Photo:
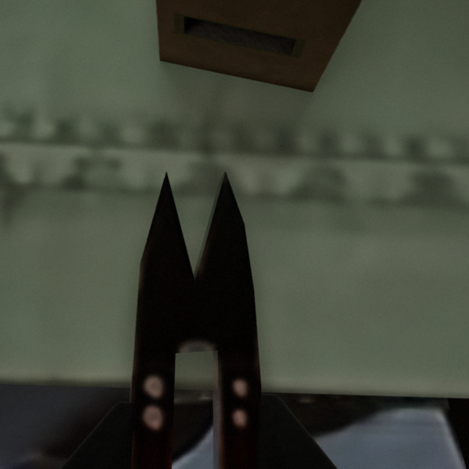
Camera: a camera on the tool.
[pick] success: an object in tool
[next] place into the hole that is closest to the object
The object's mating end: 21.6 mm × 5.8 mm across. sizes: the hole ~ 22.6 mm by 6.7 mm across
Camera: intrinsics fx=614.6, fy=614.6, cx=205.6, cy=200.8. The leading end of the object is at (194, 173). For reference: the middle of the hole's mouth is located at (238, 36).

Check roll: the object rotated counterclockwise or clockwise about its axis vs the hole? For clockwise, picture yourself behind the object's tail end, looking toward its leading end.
clockwise

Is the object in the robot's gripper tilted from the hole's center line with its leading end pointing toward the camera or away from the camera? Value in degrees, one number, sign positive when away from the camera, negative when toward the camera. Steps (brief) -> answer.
If it were straight, the object would be seen about 74° from end-on
It's seen about 76° from end-on
Its tail end leans 76 - 74 = 2° away from the camera, so its leading end points toward the camera
So: -2

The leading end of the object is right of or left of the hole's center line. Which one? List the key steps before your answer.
Leading end at (194, 173), hole at (238, 36)
Gap along the axis ≈ 30.0 mm
Pushed straight in, it lands at (225, 33)
Its miss has a component of 13.7 px left
Scale that way ≈ 4.95 px/mm
Offset = 13.7 / 4.95 = 2.8 mm
So: left

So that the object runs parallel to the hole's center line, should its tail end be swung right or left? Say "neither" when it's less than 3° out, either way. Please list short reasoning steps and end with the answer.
Leading end at (194, 173)
50 mm back along its center line: (192, 451)
If it were straight, that would be at (135, 447)
The difference has a component of 56.6 px right
At about 5.77 px/mm, that's 56.6 / 5.77 = 9.8 mm
Its tail end leans asin(9.8 / 50) = 11° that way, so its leading end points left
So: left

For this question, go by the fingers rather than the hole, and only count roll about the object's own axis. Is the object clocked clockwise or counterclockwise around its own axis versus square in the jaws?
clockwise

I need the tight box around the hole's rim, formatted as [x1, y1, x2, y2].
[183, 16, 296, 55]

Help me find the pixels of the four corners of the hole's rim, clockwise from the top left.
(184, 16), (296, 39), (290, 55), (183, 33)

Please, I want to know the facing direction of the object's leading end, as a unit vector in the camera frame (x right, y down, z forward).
[0.00, -0.98, 0.20]

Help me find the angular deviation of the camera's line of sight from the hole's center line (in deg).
61°

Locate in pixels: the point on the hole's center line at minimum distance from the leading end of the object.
(209, 176)
